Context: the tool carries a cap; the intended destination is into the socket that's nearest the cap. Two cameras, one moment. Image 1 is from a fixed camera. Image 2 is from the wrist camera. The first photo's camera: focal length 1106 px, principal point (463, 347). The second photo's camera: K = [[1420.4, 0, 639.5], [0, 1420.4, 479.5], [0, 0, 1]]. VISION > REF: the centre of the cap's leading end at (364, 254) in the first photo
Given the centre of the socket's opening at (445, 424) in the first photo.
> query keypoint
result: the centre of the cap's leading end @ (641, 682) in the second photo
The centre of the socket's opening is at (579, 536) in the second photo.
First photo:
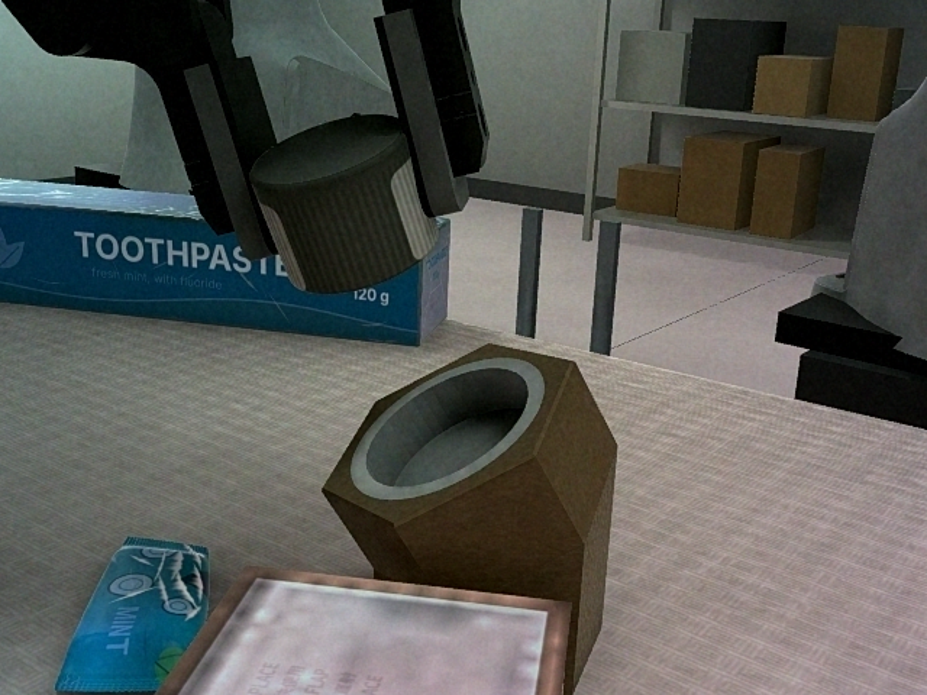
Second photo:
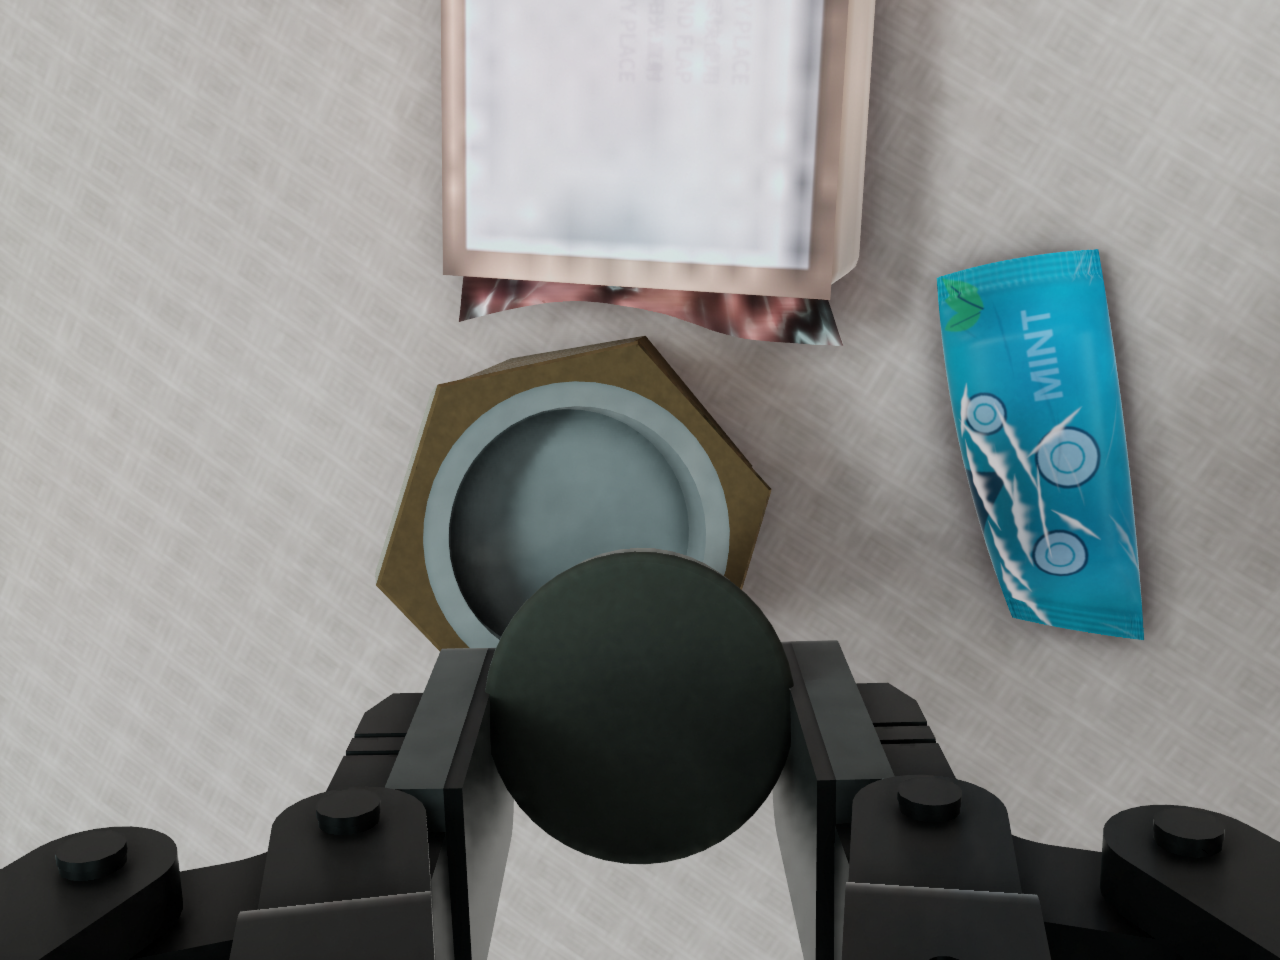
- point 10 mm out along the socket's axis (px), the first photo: (422, 385)
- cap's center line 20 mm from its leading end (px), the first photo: (331, 161)
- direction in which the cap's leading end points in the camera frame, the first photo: [0.26, 0.82, 0.51]
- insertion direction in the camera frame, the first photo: [0.44, 0.79, 0.43]
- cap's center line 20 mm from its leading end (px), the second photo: (639, 704)
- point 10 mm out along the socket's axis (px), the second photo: (590, 540)
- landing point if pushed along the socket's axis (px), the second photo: (595, 645)
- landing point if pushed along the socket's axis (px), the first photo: (441, 387)
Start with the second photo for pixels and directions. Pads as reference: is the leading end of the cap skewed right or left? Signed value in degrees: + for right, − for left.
0.4
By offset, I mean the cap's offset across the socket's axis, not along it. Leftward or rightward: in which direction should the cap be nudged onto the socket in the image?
Leftward
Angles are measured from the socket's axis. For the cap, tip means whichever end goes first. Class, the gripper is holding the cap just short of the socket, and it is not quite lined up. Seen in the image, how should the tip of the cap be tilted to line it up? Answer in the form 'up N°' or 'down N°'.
up 2.4°
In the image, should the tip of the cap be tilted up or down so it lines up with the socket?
up
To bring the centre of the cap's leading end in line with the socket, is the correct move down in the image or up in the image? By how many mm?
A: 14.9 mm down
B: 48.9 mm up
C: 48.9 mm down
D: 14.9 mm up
D
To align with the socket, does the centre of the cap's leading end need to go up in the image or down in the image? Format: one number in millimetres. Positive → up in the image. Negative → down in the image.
14.9
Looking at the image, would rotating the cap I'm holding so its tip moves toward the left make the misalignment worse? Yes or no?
No
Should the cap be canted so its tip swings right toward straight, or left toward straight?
Left
